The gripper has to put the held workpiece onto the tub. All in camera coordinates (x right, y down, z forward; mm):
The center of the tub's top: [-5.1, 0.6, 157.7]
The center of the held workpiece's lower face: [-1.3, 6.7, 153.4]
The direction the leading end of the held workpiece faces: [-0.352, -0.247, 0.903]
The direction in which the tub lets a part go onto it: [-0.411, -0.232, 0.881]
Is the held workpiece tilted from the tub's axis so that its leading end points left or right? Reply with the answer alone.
Right
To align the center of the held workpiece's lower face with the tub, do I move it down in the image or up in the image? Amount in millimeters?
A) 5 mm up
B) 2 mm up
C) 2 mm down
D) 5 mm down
A
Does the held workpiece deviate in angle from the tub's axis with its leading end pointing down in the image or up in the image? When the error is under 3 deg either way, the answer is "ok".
ok
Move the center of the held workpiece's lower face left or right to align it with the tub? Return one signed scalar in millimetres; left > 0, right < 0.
1
